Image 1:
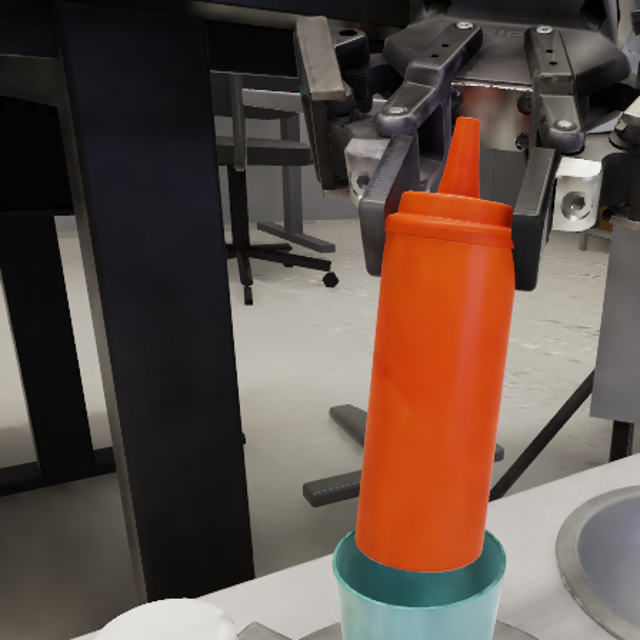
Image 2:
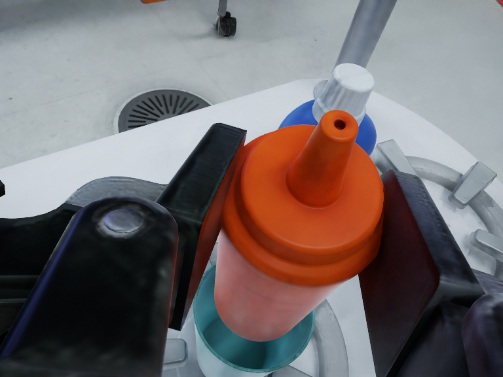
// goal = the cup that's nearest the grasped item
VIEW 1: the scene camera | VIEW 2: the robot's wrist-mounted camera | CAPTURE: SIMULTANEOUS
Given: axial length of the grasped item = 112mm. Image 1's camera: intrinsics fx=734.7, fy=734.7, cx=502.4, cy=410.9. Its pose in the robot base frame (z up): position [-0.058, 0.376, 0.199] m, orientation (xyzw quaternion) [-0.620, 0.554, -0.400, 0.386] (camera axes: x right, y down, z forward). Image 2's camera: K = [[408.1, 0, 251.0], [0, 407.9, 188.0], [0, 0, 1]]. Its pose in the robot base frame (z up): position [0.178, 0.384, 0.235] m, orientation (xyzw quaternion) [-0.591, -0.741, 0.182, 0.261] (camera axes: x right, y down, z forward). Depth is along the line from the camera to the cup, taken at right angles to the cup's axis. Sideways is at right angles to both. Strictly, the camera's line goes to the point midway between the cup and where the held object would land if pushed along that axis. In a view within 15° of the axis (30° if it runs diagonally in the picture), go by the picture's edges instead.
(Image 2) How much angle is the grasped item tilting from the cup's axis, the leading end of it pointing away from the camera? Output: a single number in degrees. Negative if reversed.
9.9
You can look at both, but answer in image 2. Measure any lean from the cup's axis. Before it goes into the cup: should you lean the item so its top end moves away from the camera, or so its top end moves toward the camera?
away
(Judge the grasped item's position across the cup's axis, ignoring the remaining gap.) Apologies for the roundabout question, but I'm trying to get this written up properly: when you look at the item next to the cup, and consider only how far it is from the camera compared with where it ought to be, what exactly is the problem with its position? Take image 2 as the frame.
It's too far from the camera
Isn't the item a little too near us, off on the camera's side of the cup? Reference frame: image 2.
No
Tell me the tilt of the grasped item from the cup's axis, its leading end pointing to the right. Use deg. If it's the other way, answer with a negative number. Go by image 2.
0.1
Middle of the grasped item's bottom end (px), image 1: [419, 545]
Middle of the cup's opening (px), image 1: [420, 555]
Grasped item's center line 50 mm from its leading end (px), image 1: [439, 367]
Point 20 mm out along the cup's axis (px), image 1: [422, 493]
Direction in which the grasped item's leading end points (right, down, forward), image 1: [-0.13, 0.97, 0.23]
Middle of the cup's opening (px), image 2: [255, 306]
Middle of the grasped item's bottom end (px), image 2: [259, 294]
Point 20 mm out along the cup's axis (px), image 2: [265, 286]
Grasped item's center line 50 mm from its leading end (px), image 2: [278, 253]
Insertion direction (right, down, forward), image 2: [-0.17, 0.58, 0.80]
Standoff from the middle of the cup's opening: 5.4 mm
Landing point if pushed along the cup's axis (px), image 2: [256, 299]
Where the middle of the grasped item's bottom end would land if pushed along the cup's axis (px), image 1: [418, 561]
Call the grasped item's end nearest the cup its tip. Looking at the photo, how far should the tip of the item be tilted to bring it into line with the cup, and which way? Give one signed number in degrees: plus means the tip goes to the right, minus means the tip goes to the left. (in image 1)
4.4°
